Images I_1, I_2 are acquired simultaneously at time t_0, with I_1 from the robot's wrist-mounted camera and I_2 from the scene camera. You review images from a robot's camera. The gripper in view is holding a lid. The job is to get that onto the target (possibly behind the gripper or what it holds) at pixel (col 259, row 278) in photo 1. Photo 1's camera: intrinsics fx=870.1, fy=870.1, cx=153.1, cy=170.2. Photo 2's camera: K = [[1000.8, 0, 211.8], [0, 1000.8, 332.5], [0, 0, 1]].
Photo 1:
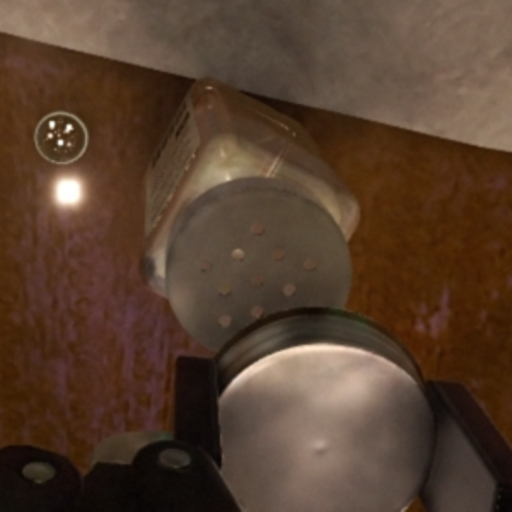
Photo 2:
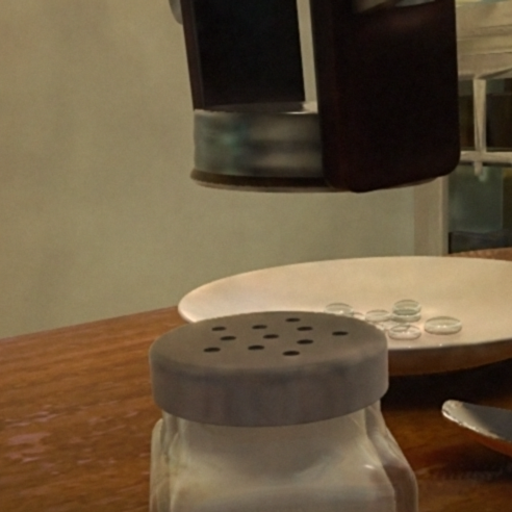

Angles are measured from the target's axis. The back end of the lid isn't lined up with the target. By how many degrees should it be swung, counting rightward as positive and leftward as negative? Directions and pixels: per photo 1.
+2.3°

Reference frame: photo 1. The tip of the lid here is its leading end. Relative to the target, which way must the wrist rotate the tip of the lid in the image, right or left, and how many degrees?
Left, 2.3 degrees

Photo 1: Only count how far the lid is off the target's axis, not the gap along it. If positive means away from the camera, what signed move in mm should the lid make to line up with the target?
-18.0 mm

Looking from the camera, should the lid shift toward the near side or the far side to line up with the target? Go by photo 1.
Near side

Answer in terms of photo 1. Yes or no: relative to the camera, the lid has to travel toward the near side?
Yes

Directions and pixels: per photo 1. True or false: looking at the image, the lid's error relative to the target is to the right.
True
